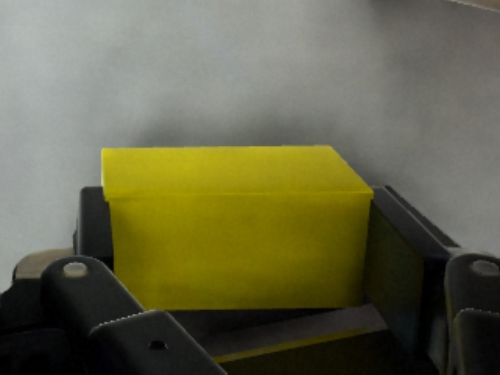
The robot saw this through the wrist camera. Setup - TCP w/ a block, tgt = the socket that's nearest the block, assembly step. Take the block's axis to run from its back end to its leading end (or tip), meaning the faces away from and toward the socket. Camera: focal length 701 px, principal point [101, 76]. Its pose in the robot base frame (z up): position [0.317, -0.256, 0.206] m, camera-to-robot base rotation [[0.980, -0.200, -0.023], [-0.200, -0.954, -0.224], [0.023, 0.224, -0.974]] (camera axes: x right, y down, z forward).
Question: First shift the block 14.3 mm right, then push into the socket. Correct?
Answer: No. Swing the block's back end 11 degrees left, pivoting on its leading end. Then make that move, and slide it straight in.
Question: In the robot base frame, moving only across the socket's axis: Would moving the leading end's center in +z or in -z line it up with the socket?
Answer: +z
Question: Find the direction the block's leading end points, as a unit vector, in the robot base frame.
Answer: [-0.20, -0.98, -0.04]
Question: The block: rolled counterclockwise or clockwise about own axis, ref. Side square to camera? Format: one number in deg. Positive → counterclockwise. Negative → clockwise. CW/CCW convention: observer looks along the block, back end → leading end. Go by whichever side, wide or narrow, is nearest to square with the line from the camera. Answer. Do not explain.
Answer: 12
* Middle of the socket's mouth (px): [285, 298]
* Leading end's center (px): [222, 276]
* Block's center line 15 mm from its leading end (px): [224, 221]
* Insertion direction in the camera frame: [0.20, 0.95, 0.22]
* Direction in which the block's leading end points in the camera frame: [0.00, 0.97, 0.26]
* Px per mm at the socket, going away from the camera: 2.3
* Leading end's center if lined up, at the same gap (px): [280, 272]
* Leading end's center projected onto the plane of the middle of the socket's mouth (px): [226, 302]
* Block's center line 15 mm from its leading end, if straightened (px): [212, 222]
